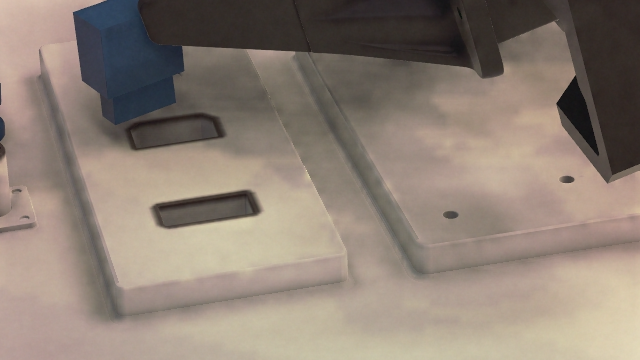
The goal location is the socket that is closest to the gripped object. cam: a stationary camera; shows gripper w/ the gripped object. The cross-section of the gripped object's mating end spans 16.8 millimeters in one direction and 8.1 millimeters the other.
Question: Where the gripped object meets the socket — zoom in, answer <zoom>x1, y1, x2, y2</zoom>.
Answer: <zoom>0, 0, 280, 280</zoom>
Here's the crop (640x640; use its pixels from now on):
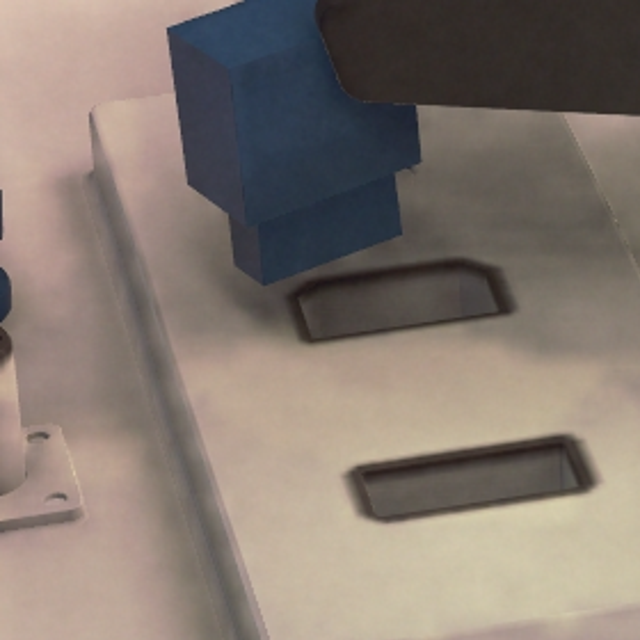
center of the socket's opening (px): (397, 297)
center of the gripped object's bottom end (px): (313, 246)
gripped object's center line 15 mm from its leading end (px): (299, 115)
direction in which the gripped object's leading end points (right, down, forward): [0.05, 0.86, 0.51]
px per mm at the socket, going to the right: 9.8
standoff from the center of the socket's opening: 7.2 mm
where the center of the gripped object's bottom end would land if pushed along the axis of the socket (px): (318, 308)
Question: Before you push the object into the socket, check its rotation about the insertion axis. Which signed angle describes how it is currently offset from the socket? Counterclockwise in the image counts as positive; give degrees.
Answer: +22°
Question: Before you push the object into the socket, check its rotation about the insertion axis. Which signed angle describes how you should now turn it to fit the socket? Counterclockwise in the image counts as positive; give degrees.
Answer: -22°
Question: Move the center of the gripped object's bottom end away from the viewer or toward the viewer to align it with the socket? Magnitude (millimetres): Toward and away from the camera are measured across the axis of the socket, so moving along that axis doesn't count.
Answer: away, 1.2 mm
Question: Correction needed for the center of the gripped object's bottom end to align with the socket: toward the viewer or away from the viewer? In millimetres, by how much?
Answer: away, 1.2 mm
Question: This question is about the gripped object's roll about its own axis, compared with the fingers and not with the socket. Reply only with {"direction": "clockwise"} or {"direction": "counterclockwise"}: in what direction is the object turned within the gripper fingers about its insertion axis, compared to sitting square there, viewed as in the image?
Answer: {"direction": "counterclockwise"}
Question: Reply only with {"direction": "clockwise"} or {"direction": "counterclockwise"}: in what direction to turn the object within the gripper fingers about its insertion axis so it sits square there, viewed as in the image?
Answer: {"direction": "clockwise"}
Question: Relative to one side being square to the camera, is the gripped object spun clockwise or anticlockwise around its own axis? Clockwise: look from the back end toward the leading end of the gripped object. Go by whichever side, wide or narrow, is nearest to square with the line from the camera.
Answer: anticlockwise
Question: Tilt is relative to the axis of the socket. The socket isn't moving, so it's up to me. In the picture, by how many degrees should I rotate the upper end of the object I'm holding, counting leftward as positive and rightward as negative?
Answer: -2°
